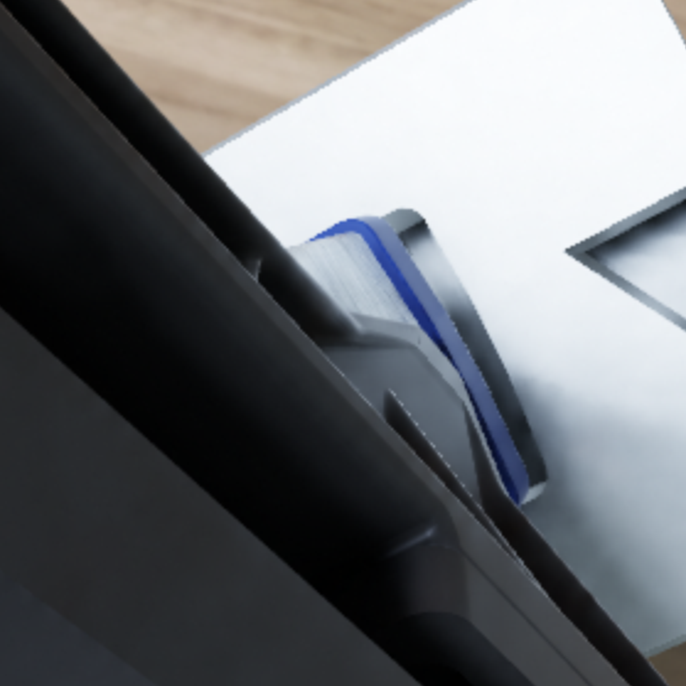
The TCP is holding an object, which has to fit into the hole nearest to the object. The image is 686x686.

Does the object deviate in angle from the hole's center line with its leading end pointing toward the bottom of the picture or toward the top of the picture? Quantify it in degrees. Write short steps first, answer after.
Leading end at [396, 382]
10 mm back along its center line: [378, 396]
If it were straight, that would be at [375, 389]
The difference has a component of 7.6 px toward the bottom of the picture
At about 6.62 px/mm, that's 7.6 / 6.62 = 1.1 mm
Its tail end leans asin(1.1 / 10) = 6° that way, so its leading end points toward the top of the picture
Answer: up, 6 deg
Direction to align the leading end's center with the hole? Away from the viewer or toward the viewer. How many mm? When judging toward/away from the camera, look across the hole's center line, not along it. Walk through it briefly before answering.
Leading end at [396, 382], hole at [417, 375]
Gap along the axis ≈ 5.9 mm
Pushed straight in, it lands at [408, 378]
Its miss has a component of 9.7 px away from the viewer
Scale that way ≈ 5.76 px/mm
Offset = 9.7 / 5.76 = 1.7 mm
Answer: toward, 1.7 mm
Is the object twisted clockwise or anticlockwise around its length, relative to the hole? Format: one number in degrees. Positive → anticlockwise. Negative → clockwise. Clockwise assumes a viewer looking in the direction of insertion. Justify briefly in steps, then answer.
Across its leading end, its midline runs from [319, 242] to [473, 522]
Matched to the hole, that would run from [322, 241] to [471, 524]
So it's rolled about 1° anticlockwise
Answer: +1
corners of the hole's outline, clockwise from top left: [280, 272], [420, 195], [563, 484], [414, 556]
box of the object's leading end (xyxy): [252, 202, 545, 558]
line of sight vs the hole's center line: 19 deg
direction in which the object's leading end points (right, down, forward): [0.17, -0.07, 0.98]
